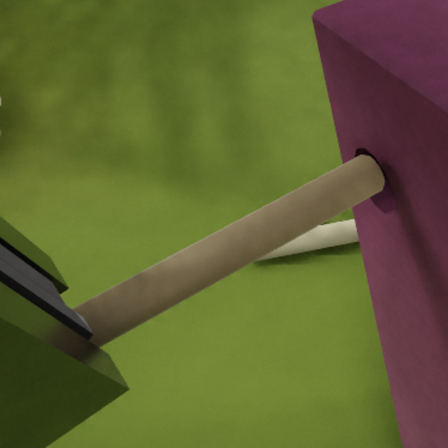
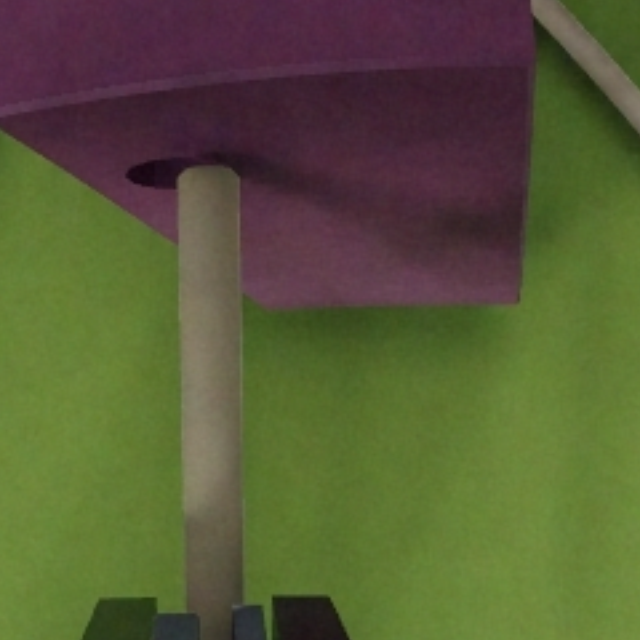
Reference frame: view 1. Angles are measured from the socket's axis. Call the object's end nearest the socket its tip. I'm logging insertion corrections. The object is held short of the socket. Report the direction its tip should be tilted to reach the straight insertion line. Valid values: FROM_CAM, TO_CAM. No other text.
FROM_CAM
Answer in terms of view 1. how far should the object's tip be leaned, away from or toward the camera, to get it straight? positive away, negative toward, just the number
+4°
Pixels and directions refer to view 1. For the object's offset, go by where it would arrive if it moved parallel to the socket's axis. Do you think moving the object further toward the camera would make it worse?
Yes
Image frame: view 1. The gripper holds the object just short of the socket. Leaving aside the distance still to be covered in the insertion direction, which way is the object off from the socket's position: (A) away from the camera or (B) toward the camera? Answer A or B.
B
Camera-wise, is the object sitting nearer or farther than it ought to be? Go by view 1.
nearer
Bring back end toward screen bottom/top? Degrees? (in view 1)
Toward screen top, 3°
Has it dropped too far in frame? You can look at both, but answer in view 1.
No
